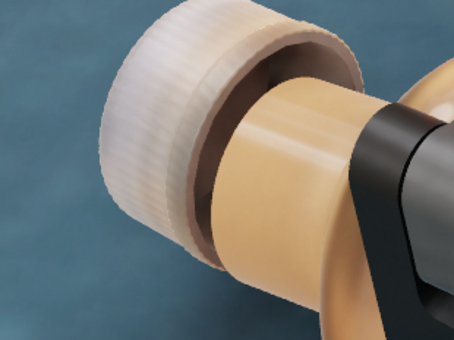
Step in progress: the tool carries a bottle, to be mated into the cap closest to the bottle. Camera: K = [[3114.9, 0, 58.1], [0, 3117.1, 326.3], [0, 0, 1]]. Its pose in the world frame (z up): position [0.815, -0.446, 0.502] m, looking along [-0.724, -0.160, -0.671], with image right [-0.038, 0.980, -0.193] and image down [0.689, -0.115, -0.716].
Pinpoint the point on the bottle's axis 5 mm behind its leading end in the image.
(307, 191)
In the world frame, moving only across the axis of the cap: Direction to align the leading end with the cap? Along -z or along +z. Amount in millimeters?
+z, 2 mm
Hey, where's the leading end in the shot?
(283, 182)
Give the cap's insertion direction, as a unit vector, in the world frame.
[-0.70, -0.72, 0.00]
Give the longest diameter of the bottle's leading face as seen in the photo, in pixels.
217 px
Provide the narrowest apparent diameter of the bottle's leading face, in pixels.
128 px
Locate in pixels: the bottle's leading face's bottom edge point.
(242, 282)
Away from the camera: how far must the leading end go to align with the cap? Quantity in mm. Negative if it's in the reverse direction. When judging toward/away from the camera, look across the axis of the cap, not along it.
0
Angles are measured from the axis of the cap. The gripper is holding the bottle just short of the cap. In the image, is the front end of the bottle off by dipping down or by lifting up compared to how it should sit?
down
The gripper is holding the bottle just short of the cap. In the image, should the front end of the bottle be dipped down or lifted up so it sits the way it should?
up
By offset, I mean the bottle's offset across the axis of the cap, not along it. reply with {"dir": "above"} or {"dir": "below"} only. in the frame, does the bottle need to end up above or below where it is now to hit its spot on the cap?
{"dir": "above"}
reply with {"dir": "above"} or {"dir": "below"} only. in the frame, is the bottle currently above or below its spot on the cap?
{"dir": "below"}
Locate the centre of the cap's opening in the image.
(276, 152)
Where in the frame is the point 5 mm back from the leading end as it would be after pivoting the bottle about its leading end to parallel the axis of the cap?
(306, 194)
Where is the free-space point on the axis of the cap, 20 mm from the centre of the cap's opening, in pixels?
(370, 199)
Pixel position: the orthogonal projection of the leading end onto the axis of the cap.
(295, 162)
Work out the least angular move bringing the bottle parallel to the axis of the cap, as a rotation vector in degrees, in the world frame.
[-3, 3, -4]
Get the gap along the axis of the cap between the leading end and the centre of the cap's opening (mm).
4 mm
